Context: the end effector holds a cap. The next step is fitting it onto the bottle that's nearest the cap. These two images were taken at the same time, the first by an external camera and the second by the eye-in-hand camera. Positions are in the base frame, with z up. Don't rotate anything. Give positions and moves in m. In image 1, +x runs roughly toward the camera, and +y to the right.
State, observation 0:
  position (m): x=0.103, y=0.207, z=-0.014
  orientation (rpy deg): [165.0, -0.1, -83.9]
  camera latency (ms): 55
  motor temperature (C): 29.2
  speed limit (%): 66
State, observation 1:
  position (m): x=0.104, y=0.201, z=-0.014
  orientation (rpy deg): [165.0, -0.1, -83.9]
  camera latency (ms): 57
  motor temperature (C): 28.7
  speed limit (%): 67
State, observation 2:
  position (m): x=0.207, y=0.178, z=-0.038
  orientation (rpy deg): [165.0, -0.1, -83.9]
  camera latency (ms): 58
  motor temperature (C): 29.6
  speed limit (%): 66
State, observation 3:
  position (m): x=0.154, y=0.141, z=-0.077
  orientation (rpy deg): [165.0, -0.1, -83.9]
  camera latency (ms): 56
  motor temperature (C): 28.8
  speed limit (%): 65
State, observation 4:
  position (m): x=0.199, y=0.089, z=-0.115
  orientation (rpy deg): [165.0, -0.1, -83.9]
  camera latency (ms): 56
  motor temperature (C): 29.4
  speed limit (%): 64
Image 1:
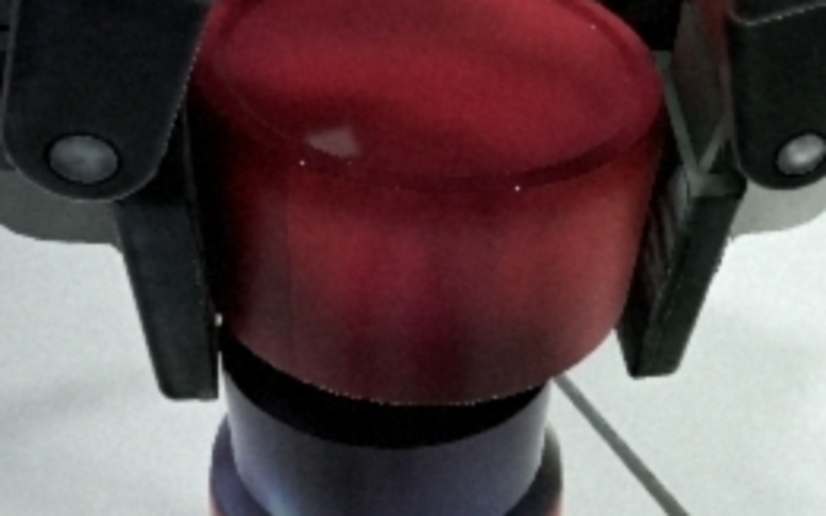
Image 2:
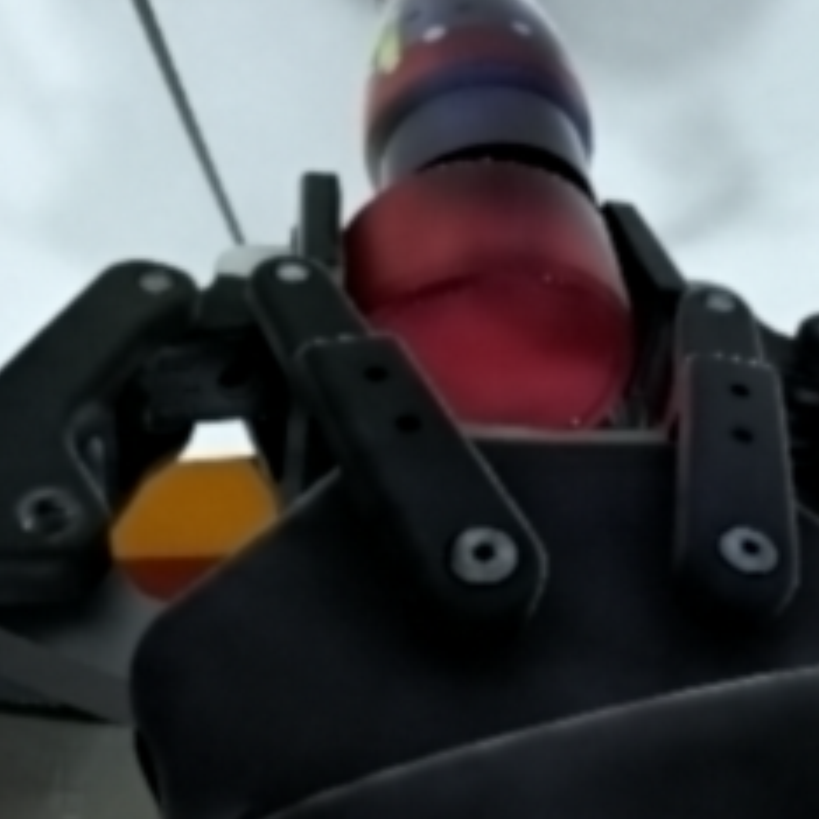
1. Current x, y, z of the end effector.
x=0.199, y=0.089, z=-0.115
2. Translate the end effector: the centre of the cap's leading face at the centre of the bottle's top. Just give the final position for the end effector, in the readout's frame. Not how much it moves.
x=0.203, y=0.085, z=-0.123
